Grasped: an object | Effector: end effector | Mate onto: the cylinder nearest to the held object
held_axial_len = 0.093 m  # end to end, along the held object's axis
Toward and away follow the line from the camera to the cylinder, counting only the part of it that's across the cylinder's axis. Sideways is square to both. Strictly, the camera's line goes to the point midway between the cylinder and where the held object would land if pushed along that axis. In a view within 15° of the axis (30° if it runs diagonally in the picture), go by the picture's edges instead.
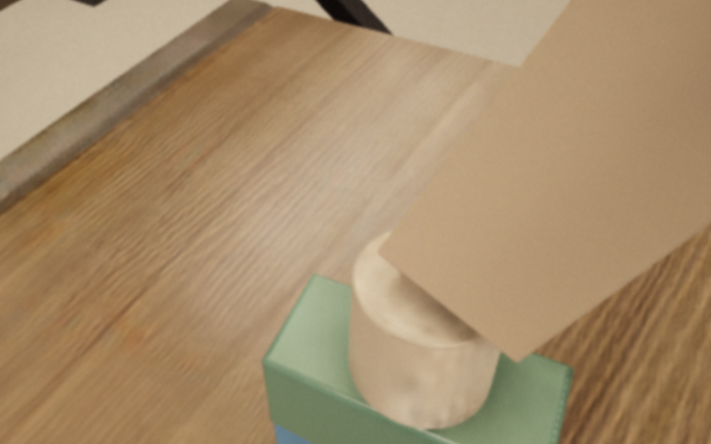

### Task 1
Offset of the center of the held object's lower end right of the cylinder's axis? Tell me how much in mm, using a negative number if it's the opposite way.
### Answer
+6.0
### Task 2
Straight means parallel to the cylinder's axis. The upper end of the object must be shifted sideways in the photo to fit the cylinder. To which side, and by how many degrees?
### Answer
Left, 20.4°
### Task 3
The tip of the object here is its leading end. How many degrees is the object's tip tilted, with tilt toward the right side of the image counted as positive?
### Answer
-20.4°
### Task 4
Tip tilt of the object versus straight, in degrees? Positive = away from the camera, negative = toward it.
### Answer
+2.7°
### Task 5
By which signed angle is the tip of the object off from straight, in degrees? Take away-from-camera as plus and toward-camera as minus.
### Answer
+2.7°
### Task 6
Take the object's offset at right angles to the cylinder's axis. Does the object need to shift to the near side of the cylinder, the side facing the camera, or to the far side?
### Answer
far
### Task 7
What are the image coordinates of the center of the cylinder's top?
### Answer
(430, 279)
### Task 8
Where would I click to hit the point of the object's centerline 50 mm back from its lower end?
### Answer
(689, 60)
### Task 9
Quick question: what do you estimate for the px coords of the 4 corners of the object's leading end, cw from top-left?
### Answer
(426, 196), (559, 293), (516, 365), (374, 253)
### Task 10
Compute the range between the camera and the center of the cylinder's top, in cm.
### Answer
13.1 cm
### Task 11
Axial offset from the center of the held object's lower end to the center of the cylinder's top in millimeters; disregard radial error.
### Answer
8.3 mm
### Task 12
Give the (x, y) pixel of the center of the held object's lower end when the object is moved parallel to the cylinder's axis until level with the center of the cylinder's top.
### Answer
(461, 302)
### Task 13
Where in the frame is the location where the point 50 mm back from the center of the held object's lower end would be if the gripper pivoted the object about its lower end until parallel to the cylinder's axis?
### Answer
(523, 16)
